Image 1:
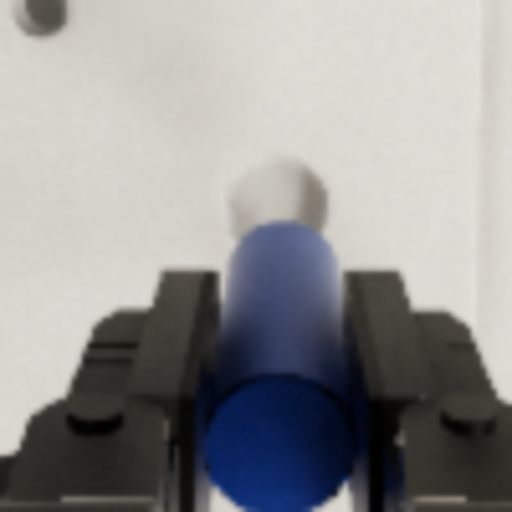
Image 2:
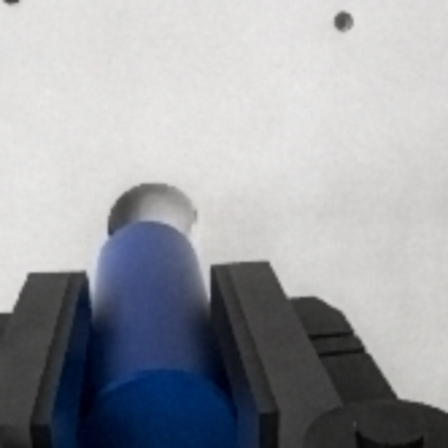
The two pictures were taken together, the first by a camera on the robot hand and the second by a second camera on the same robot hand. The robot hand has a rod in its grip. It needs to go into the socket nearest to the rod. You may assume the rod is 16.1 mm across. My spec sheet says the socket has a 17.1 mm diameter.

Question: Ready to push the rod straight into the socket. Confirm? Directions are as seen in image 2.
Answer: No. Move the rod 2.0 mm right and 2.0 mm to the far side. Then slide it straight in.

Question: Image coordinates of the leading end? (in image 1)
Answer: [283, 274]

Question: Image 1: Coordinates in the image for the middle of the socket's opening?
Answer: [274, 207]

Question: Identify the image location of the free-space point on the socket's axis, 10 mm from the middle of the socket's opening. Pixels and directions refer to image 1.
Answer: [272, 225]

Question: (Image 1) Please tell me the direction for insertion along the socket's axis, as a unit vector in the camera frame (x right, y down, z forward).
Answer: [0.04, -0.12, 0.99]

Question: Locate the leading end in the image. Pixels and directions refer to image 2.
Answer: [147, 269]

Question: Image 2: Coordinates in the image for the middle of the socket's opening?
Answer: [153, 227]

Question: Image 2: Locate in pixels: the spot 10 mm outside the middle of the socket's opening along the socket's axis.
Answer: [156, 244]

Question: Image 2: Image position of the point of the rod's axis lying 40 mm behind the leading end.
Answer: [156, 397]

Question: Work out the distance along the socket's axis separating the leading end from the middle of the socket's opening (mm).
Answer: 26.7 mm

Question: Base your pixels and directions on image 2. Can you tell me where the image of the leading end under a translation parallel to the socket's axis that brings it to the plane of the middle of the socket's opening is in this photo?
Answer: [141, 219]

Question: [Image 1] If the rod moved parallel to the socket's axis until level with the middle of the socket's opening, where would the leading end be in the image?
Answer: [288, 217]
